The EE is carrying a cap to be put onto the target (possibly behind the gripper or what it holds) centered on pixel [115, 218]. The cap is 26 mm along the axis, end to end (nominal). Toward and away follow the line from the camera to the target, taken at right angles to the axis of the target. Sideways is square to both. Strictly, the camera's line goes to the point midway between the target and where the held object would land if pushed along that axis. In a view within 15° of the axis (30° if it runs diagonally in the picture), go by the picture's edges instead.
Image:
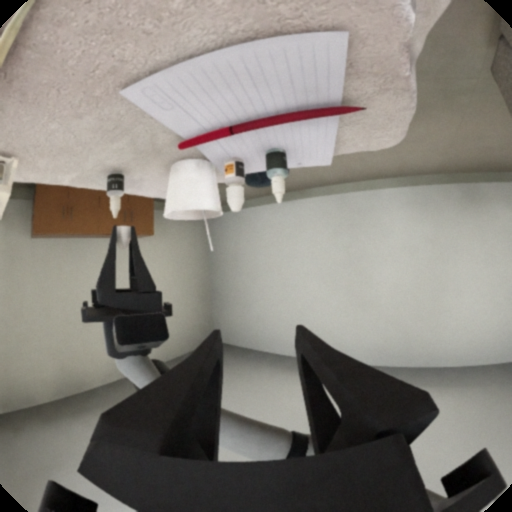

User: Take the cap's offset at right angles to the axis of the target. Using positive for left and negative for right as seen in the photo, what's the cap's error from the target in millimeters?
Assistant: -10 mm
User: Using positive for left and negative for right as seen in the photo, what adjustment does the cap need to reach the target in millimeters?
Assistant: +10 mm
